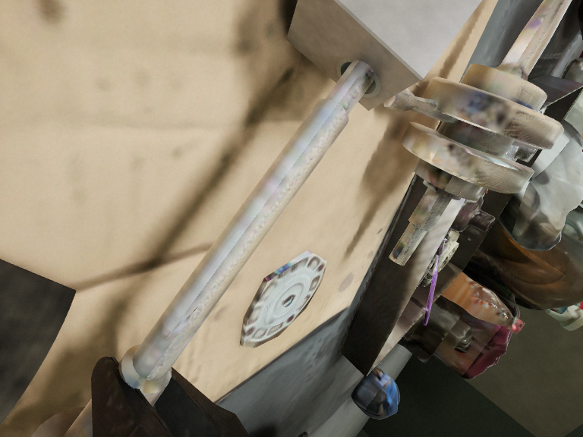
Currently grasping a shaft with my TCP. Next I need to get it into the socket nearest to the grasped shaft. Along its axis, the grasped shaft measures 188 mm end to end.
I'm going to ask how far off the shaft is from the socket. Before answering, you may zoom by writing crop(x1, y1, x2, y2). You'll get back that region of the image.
crop(200, 10, 450, 260)
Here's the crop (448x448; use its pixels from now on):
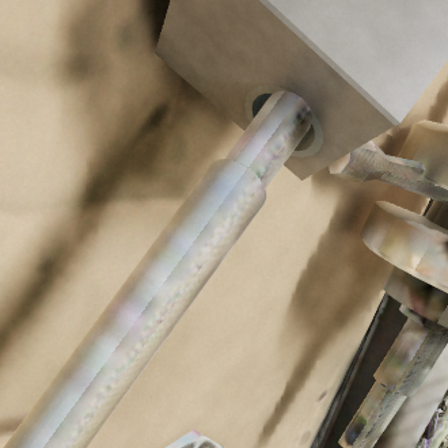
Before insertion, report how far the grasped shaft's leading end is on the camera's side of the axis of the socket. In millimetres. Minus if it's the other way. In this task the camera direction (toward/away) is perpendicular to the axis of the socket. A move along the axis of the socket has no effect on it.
7.0
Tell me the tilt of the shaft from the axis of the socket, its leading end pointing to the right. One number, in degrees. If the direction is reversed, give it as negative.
-1.0
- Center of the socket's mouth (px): [282, 123]
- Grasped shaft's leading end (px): [289, 112]
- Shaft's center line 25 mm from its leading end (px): [209, 223]
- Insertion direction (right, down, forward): [0.60, -0.80, 0.00]
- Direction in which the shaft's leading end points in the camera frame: [0.58, -0.81, 0.02]
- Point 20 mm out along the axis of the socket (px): [220, 206]
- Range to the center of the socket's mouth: 12.5 cm
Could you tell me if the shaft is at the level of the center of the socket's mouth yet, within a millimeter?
Yes
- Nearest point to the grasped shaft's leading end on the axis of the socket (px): [280, 126]
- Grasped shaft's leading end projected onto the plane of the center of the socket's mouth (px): [292, 108]
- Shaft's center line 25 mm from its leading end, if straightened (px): [207, 222]
